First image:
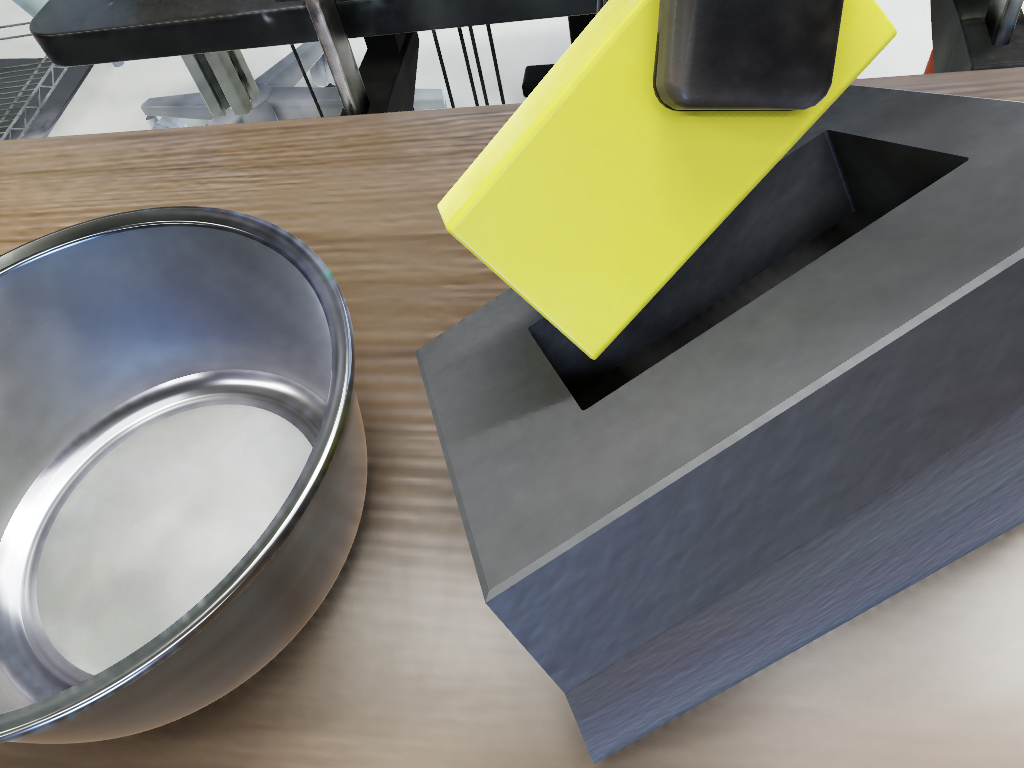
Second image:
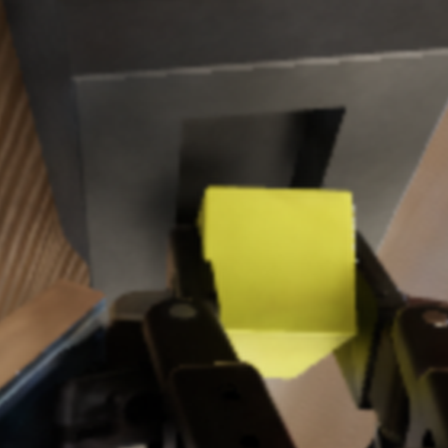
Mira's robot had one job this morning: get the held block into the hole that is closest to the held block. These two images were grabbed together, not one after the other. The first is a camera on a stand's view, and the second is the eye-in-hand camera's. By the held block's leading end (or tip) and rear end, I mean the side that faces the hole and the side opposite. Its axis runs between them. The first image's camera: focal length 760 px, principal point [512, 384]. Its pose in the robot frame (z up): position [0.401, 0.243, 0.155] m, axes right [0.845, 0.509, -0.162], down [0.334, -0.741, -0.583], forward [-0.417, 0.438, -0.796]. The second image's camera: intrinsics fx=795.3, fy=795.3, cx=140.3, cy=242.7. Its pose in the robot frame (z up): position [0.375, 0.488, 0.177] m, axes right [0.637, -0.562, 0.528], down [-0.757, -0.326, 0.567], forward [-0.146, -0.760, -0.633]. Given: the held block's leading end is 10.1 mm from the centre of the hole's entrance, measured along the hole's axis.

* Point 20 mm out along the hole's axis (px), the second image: [263, 274]
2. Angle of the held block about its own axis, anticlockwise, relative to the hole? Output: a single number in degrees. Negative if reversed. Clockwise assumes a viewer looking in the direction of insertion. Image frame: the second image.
0
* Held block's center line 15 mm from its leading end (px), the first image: [638, 127]
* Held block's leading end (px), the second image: [255, 234]
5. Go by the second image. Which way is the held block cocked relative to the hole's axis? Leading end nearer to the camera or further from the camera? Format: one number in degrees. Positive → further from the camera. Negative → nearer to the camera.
-13
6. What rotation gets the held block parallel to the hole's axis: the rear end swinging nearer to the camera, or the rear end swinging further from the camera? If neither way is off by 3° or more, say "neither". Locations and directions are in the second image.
Nearer
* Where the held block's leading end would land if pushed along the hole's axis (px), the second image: [247, 199]
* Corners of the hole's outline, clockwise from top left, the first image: [526, 328], [826, 129], [972, 157], [582, 411]
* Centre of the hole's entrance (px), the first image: [718, 254]
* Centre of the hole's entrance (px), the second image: [246, 204]
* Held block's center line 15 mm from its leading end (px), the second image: [256, 297]
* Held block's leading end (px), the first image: [704, 195]
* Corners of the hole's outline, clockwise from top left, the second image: [182, 119], [347, 106], [294, 268], [170, 279]
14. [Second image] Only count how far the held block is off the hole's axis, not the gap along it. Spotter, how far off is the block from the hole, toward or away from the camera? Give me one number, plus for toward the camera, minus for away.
+1.9 mm
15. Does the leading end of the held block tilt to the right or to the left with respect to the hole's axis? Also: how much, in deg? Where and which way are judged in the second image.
Right, 11°
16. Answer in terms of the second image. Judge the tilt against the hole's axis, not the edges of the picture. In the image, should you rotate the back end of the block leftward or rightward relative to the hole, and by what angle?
Rightward, 11°
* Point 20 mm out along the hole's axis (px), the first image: [667, 147]
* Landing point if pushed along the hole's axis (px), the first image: [728, 248]
